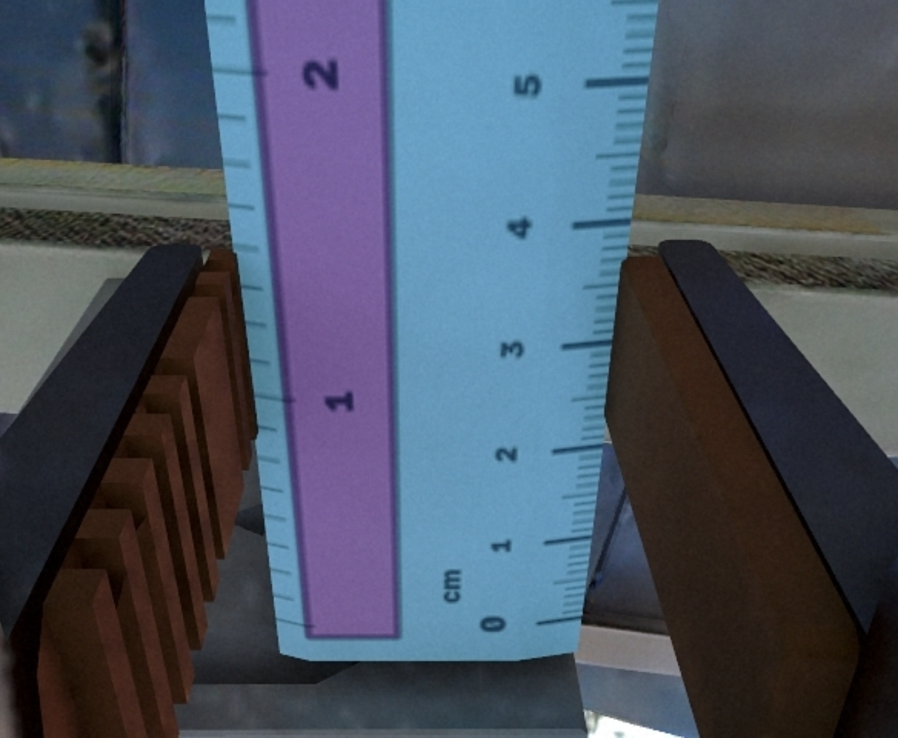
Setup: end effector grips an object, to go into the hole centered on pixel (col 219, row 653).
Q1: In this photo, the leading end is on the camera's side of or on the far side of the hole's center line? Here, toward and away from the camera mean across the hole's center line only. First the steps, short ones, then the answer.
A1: Leading end at [428, 653], hole at [219, 653]
Gap along the axis ≈ 3.4 mm
Pushed straight in, it lands at [428, 677]
Its miss has a component of 49.6 px towards the camera
Scale that way ≈ 7.78 px/mm
Offset = 49.6 / 7.78 = 6.4 mm
So: camera's side
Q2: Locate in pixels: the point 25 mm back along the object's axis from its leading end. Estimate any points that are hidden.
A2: [429, 445]
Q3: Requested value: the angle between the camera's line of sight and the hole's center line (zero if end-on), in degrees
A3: 43
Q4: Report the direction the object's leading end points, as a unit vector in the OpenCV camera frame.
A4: [0.00, 0.85, 0.52]
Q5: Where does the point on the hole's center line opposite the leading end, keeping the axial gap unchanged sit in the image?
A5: [215, 630]
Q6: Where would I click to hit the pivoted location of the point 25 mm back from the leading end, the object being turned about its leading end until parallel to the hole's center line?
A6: [428, 445]
